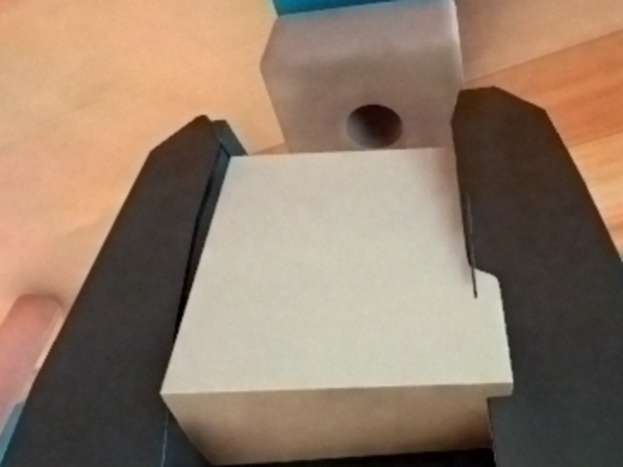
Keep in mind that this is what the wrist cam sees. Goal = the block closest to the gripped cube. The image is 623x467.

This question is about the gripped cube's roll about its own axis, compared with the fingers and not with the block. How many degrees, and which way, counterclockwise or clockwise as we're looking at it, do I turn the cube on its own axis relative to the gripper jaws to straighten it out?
6.2 degrees counterclockwise

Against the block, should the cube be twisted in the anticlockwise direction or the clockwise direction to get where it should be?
anticlockwise

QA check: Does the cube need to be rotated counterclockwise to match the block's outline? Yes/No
Yes
